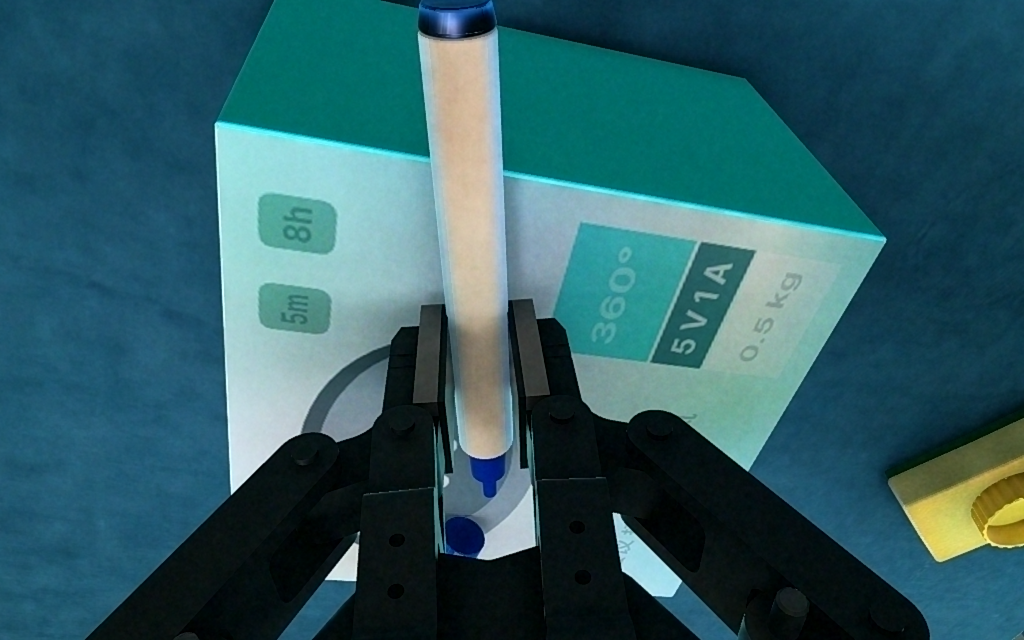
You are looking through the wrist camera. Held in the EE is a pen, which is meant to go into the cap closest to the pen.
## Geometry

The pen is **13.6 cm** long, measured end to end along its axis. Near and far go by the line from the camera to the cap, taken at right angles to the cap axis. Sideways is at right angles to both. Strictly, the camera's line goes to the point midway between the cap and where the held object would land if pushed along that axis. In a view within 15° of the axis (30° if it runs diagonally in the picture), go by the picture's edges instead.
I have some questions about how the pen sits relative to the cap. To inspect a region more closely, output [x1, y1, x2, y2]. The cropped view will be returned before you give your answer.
[370, 410, 590, 630]
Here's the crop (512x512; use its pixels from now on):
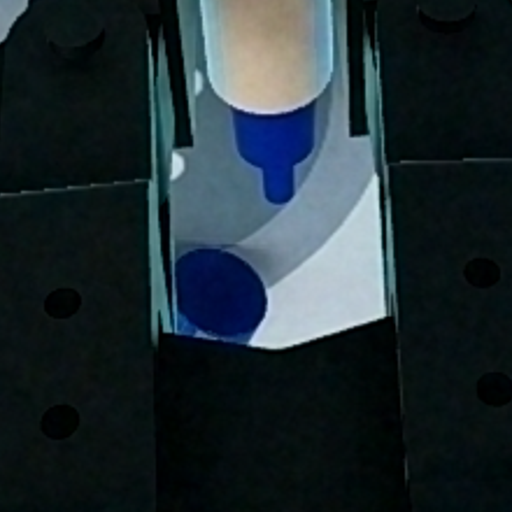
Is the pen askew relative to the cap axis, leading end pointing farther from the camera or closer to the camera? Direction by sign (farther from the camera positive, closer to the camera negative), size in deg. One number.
9
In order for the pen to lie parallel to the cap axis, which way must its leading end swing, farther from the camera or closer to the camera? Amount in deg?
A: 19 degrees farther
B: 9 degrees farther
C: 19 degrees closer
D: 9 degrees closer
D
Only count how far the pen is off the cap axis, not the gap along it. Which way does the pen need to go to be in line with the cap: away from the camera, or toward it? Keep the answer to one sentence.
It needs to go away from the camera.
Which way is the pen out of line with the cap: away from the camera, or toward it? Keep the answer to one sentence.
It is out of line toward the camera.
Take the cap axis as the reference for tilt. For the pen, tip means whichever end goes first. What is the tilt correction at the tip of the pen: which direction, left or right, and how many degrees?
Left, 20°
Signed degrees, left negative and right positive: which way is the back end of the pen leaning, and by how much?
-20°
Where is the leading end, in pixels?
(279, 191)
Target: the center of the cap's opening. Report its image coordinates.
(218, 291)
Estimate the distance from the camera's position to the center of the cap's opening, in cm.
23.9 cm
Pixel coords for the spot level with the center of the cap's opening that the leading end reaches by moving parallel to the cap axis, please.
(218, 304)
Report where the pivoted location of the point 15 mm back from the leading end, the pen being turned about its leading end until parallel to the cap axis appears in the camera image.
(320, 114)
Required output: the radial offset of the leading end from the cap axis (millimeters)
2.0
